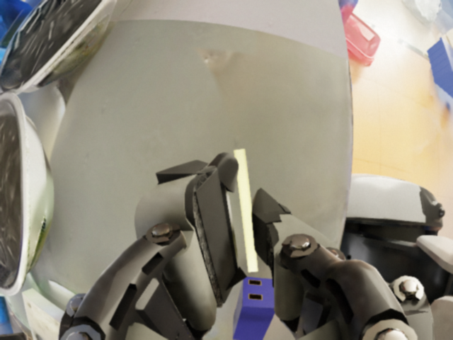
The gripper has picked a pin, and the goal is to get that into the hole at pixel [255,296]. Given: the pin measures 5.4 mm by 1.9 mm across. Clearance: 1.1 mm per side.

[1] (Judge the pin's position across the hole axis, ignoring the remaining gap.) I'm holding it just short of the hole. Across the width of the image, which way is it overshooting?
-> To the left.

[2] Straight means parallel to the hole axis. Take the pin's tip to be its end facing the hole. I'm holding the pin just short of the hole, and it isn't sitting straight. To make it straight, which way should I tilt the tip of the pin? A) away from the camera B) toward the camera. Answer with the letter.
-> A

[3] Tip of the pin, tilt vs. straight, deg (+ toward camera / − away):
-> 3°

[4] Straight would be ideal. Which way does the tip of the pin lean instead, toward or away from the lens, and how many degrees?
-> Toward the lens, 3°

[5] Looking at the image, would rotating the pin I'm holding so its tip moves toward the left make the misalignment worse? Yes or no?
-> No
